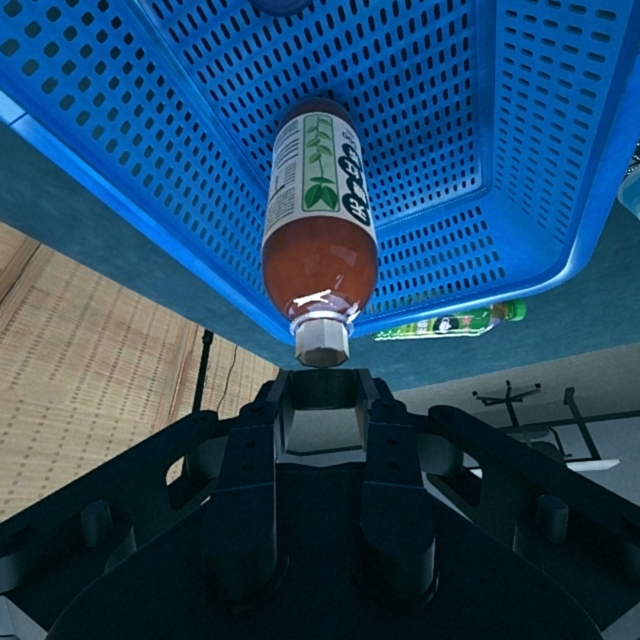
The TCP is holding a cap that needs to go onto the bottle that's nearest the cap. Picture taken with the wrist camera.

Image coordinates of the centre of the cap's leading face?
(323, 371)
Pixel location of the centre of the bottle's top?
(322, 358)
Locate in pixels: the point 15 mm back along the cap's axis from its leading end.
(324, 404)
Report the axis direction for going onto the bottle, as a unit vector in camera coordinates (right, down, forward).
[-0.02, -0.85, 0.53]
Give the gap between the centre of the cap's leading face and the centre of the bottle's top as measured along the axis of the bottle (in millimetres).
5.3 mm
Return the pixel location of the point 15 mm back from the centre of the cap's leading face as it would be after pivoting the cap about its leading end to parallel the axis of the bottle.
(323, 403)
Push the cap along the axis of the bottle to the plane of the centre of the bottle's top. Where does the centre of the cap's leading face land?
(322, 361)
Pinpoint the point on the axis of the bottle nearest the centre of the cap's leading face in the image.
(322, 368)
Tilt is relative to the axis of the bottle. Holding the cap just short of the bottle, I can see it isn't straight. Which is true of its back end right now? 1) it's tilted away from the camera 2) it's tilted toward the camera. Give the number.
1
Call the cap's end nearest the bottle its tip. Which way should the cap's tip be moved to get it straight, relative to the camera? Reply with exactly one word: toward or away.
away
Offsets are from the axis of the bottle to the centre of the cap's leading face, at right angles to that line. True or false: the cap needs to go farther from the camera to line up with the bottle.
False
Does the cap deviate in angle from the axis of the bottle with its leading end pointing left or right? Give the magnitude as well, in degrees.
0 deg
